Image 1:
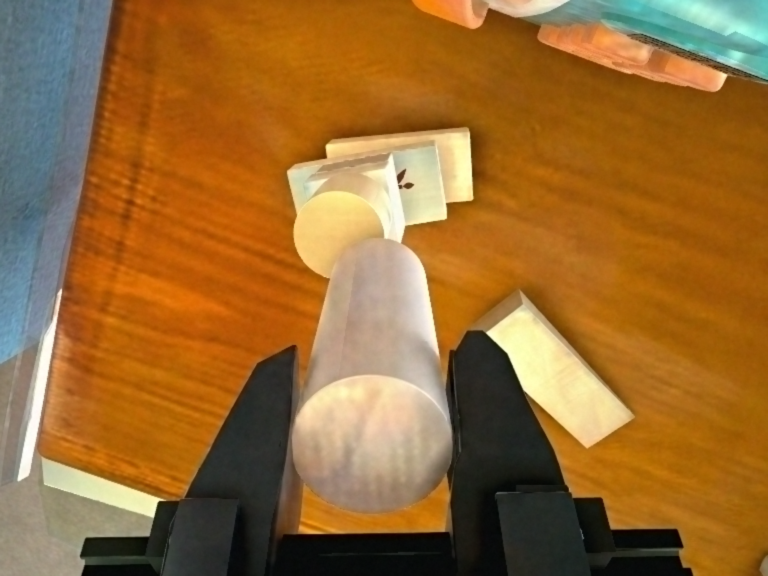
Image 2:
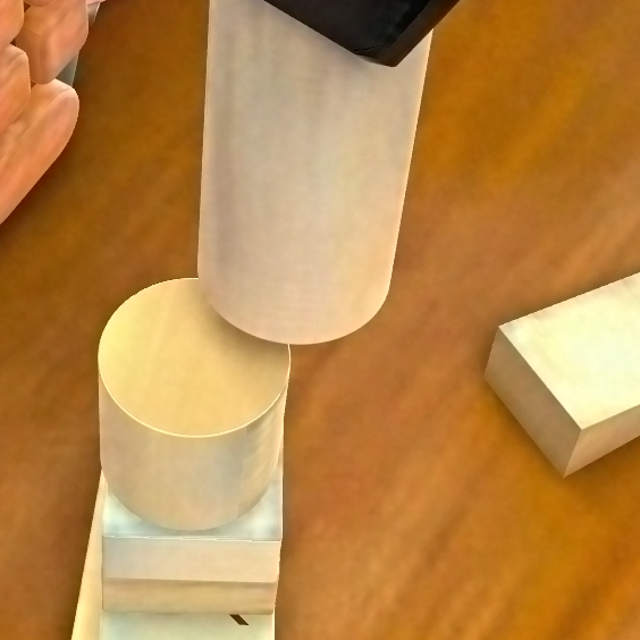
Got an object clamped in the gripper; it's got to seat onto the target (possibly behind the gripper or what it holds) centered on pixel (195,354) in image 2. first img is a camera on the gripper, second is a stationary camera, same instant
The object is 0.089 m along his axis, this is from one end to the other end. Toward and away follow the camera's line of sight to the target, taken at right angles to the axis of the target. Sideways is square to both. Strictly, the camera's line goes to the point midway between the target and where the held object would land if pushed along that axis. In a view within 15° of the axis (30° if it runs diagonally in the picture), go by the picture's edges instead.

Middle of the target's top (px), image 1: [338, 236]
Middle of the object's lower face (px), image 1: [378, 283]
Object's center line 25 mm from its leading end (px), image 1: [377, 314]
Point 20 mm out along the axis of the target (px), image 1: [328, 256]
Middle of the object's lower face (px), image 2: [294, 271]
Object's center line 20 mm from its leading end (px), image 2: [303, 181]
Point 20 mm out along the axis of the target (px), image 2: [199, 277]
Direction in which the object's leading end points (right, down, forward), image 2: [-0.12, 0.64, 0.76]
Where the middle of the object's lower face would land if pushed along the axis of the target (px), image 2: [290, 302]
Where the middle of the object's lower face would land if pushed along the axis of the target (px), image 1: [380, 274]
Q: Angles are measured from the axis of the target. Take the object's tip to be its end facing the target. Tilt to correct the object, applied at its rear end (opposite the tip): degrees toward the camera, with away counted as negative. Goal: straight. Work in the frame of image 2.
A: 4.9°
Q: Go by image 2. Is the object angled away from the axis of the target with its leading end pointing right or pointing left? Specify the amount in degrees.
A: 0.5° right
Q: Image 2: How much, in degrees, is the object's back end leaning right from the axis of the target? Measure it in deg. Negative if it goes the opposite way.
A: -0.5
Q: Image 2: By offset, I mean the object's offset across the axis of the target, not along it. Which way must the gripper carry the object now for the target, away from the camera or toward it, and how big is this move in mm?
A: Toward the camera, 11.6 mm.
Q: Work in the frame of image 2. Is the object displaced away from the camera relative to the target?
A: Yes
